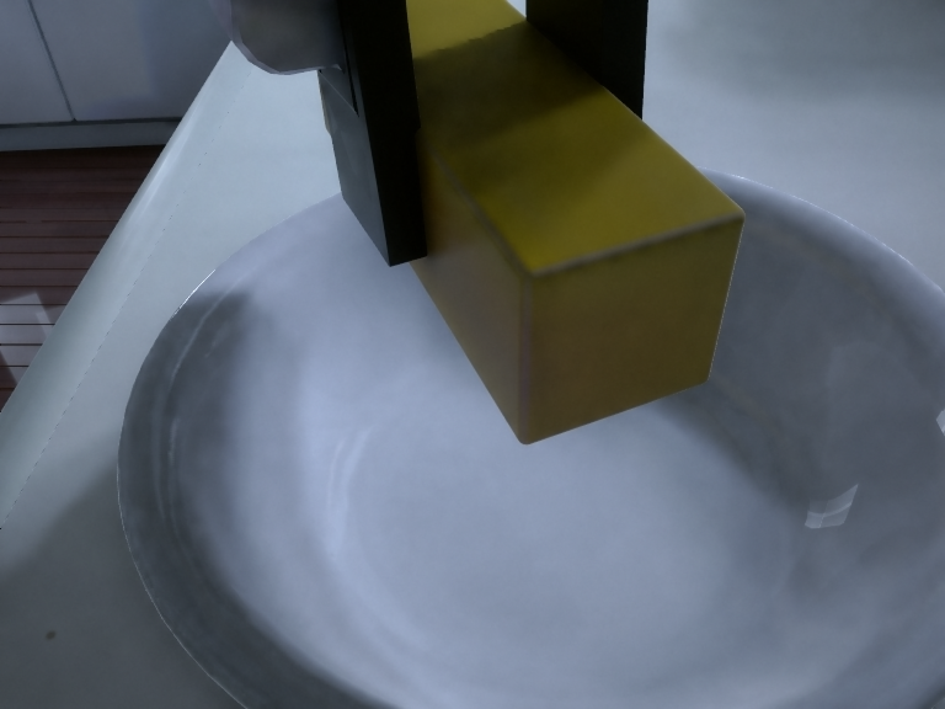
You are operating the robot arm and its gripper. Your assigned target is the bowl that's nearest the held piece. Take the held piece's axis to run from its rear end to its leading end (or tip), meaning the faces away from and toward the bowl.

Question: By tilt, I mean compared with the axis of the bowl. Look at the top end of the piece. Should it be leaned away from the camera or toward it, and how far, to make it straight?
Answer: Away from the camera, 2.1 degrees

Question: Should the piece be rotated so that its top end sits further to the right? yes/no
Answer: no

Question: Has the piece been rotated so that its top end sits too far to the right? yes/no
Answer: yes

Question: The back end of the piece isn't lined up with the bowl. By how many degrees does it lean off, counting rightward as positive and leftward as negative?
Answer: +1.6°

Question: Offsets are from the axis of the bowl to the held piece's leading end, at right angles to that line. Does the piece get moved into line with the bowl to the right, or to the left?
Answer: right

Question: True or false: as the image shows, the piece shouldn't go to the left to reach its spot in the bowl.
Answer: True

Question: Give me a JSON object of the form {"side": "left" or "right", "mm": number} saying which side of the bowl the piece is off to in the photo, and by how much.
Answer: {"side": "left", "mm": 11.3}

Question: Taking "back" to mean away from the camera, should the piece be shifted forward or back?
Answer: forward
